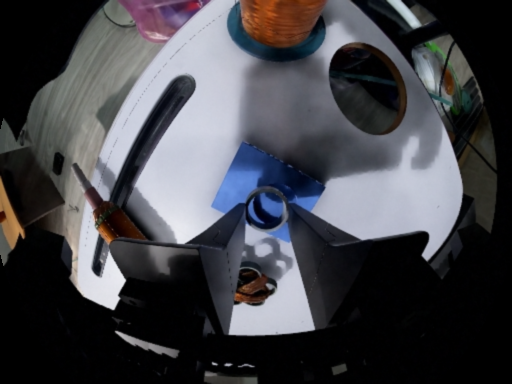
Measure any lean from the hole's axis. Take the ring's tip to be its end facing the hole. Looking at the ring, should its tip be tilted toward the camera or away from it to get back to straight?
toward
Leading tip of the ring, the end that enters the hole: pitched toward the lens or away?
Away
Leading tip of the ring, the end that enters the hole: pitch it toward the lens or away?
Toward the lens
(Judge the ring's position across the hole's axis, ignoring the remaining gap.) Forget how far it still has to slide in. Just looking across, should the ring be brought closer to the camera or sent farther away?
farther away
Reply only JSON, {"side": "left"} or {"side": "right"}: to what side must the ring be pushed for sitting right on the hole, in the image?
{"side": "right"}
